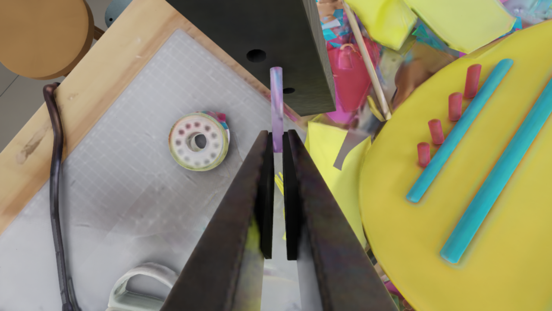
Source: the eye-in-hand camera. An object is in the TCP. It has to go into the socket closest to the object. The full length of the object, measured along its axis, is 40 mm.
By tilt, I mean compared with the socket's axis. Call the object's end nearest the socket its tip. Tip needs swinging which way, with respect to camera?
Away from the camera.

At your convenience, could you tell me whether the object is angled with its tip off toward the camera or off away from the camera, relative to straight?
Toward

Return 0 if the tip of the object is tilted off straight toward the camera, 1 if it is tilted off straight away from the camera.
0

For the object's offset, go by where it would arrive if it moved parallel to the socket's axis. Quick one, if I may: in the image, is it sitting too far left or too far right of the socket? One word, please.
right

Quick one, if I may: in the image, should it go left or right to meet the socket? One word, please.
left

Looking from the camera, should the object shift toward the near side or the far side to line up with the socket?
Near side
